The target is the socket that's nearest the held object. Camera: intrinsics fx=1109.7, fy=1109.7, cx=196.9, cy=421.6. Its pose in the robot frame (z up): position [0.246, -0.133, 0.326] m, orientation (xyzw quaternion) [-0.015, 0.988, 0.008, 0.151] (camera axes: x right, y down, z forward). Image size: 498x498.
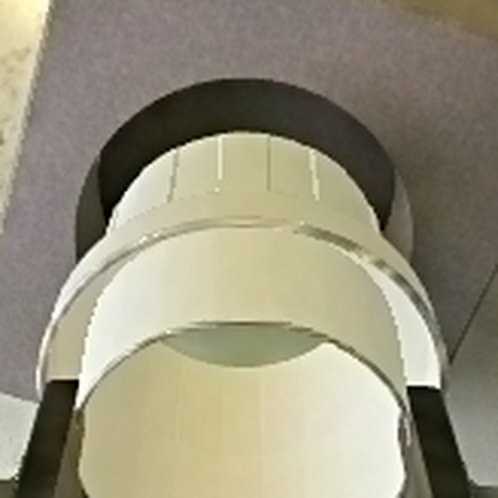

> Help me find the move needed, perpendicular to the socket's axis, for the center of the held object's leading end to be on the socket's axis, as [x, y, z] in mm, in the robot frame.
[0.3, 0.0, 0.1]
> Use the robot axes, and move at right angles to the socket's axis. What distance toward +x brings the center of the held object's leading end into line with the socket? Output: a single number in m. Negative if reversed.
0.0003
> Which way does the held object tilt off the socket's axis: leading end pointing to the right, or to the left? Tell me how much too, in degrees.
2° left
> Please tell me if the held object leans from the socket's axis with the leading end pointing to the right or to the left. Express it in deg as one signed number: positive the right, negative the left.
-2
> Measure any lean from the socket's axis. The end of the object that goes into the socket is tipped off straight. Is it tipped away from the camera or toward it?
toward
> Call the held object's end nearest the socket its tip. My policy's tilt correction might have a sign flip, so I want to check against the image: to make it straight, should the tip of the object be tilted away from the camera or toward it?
The tip should be tilted away from the camera.
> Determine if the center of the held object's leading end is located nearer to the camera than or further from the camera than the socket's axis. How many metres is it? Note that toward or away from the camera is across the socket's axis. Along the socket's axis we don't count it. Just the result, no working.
0.0000 m
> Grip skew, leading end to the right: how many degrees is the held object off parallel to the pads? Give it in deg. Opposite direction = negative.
1
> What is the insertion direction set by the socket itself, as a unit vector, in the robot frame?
[0.21, -0.52, -0.83]
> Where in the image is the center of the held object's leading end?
(242, 256)
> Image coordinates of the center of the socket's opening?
(241, 248)
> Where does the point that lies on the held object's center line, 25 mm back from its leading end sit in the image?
(242, 324)
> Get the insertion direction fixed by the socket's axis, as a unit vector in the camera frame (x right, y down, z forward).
[0.06, -0.53, 0.84]
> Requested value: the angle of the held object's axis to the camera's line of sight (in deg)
32
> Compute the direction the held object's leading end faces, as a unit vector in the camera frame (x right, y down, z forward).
[0.04, -0.64, 0.76]
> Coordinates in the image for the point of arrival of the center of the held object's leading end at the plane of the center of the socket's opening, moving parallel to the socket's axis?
(243, 248)
